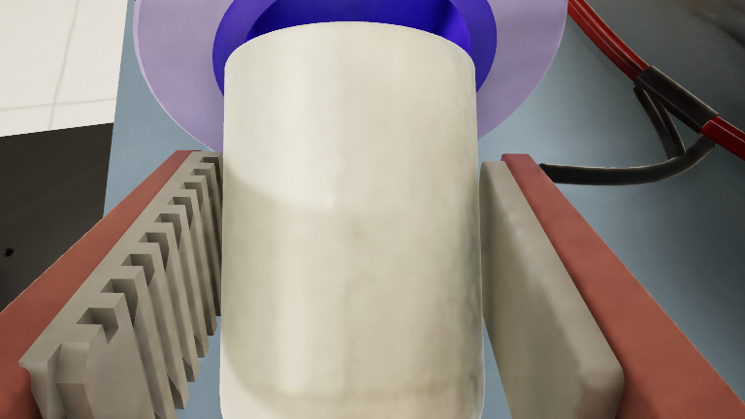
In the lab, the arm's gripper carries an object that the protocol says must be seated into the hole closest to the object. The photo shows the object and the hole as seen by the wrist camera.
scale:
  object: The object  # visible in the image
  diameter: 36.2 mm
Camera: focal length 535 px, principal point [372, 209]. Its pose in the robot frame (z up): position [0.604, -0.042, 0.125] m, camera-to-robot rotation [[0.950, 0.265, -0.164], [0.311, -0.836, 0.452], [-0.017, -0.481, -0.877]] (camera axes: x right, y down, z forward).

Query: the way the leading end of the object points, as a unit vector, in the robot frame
[-0.29, 0.88, 0.38]
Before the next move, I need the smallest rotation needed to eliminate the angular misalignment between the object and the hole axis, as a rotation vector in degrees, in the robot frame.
[-20, -9, 6]
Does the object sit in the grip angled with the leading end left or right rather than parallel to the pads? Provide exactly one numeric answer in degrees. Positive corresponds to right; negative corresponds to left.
-1
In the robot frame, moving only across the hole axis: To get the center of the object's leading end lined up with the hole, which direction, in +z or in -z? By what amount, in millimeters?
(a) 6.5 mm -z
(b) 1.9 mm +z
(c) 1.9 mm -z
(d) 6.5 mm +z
a
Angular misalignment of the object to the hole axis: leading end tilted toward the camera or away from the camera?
Toward
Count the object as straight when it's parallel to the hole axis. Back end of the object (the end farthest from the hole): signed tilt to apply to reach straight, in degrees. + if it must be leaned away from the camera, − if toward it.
-22°
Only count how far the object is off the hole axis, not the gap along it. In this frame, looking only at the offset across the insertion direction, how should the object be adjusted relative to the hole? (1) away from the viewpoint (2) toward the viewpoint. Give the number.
1
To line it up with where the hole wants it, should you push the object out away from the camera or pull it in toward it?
Push out
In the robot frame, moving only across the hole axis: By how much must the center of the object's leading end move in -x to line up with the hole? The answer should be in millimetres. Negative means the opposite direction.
-1.3
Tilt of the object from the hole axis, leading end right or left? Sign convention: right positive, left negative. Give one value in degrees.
7
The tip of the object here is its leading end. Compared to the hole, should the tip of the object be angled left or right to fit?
Left.
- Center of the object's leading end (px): [351, 75]
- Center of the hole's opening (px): [357, 70]
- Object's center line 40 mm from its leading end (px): [353, 350]
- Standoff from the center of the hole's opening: 6.9 mm
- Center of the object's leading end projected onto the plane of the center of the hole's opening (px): [346, 41]
